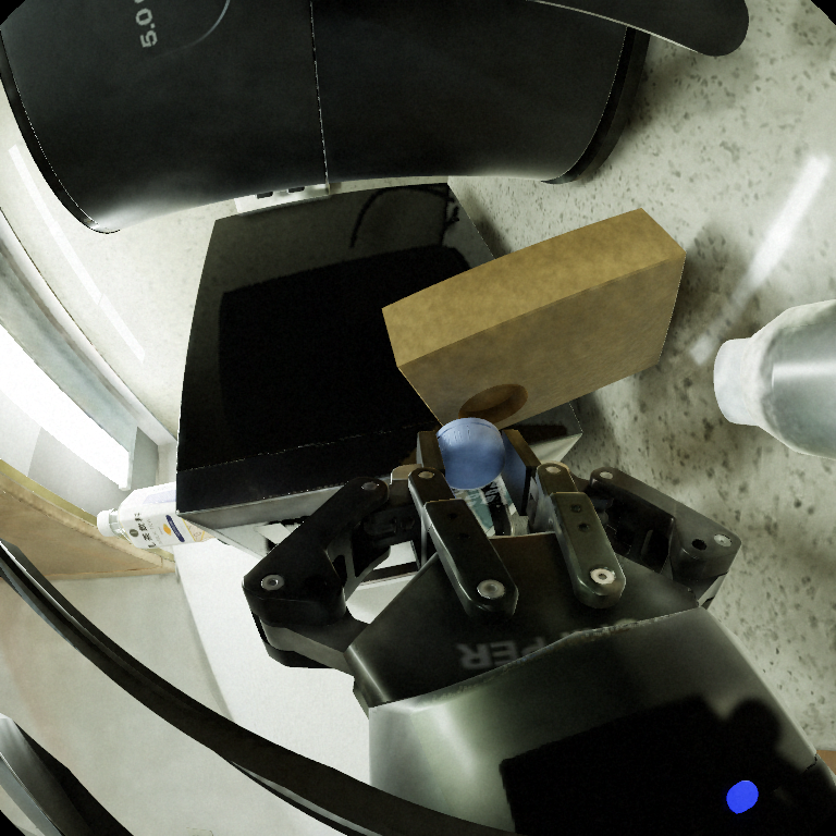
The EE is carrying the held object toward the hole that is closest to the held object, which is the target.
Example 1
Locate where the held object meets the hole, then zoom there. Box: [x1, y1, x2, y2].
[340, 340, 560, 560]
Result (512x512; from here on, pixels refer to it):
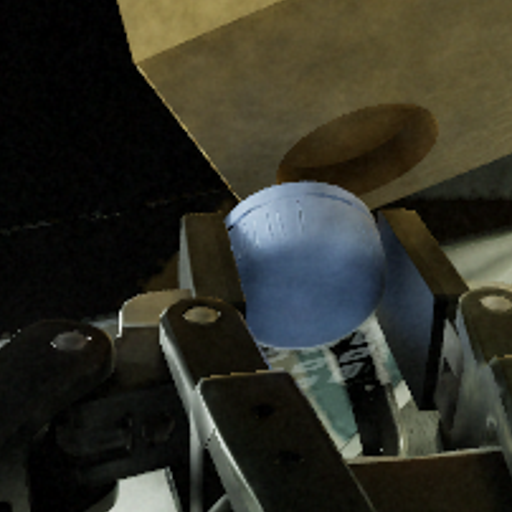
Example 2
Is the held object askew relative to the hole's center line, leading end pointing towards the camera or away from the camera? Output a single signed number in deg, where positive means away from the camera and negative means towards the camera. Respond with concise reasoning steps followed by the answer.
If it were straight, the held object would be seen about 66° from end-on
It's seen about 43° from end-on
Its tail end leans 66 - 43 = 23° towards the camera, so its leading end points away from the camera
Final answer: 23
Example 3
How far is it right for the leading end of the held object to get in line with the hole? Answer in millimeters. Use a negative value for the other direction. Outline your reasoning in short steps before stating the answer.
Leading end at (294,246), hole at (358,156)
Gap along the axis ≈ 14.5 mm
Pushed straight in, it lands at (273,182)
Its miss has a component of 88.7 px left
Scale that way ≈ 5.02 px/mm
Offset = 88.7 / 5.02 = 17.7 mm
Final answer: 17.7
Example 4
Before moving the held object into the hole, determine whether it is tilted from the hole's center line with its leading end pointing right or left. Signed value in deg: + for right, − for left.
3
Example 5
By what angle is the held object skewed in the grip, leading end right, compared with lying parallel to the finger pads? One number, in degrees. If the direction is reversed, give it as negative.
0
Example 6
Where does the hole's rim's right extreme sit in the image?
(439,126)
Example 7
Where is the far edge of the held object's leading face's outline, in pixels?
(314,300)
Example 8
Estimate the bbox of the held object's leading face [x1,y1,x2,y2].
[212, 180, 376, 305]
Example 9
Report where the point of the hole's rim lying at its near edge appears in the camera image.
(346,113)
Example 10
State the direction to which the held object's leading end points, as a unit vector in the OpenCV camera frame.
[-0.05, -0.62, 0.78]
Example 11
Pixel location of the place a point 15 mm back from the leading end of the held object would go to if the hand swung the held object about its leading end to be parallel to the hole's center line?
(317,316)
